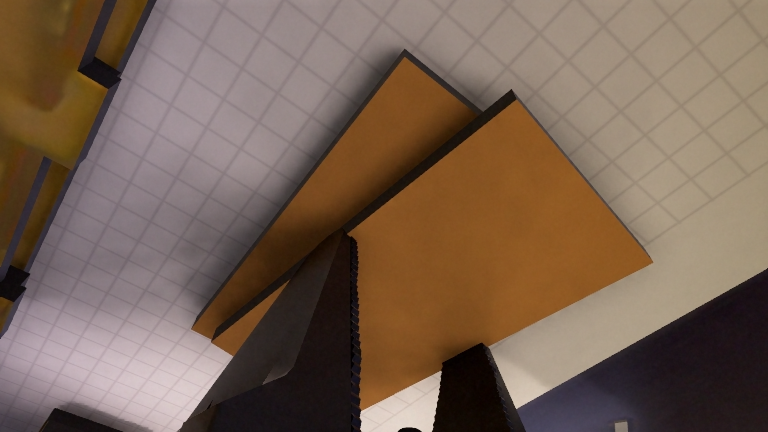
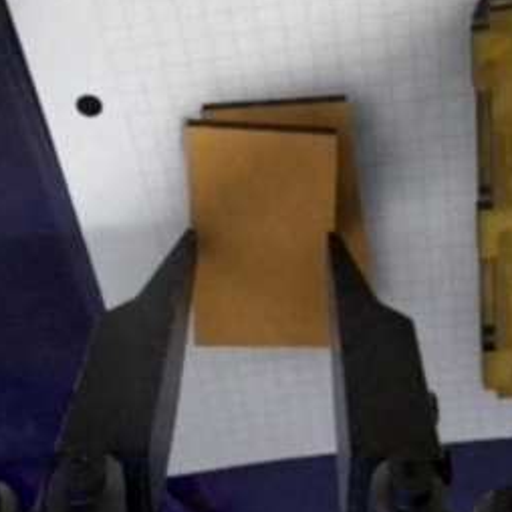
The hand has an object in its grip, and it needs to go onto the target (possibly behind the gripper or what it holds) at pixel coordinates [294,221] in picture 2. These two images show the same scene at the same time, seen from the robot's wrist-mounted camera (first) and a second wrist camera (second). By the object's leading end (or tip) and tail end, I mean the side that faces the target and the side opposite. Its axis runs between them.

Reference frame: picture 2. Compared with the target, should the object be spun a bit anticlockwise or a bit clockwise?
anticlockwise
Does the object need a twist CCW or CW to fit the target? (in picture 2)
It needs an 8.3° twist CCW.
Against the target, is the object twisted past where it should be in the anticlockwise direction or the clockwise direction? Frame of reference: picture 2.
clockwise
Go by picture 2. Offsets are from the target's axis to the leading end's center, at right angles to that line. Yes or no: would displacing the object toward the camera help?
Yes
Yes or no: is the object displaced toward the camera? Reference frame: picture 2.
No
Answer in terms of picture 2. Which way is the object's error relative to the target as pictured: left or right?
Left
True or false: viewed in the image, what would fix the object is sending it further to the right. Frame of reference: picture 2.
True
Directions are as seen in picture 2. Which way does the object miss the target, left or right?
left
